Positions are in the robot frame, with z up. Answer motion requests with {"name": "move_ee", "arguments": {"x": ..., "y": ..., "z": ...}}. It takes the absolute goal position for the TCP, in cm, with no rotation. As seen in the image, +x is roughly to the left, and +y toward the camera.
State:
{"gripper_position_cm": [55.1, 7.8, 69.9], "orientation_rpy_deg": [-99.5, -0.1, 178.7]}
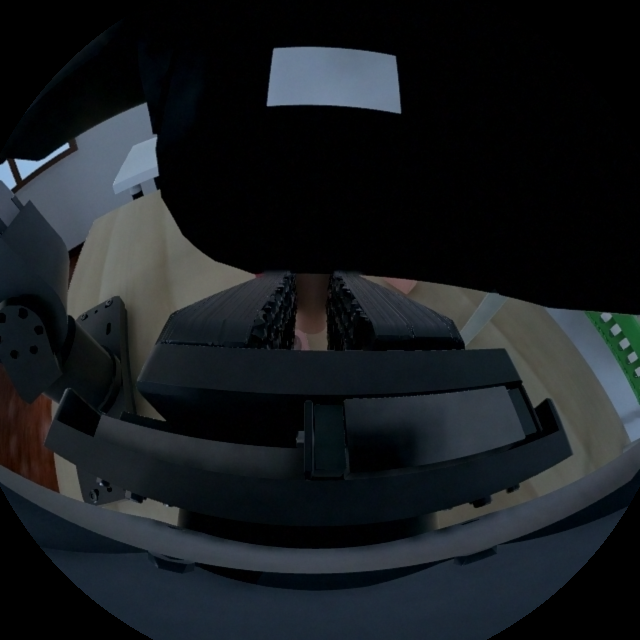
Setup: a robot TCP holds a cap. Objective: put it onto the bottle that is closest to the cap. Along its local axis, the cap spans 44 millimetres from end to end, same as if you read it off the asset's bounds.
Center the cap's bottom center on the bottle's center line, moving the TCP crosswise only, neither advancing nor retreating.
{"name": "move_ee", "arguments": {"x": 56.2, "y": 7.7, "z": 69.9}}

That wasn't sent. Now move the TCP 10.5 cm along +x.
{"name": "move_ee", "arguments": {"x": 65.6, "y": 7.8, "z": 69.9}}
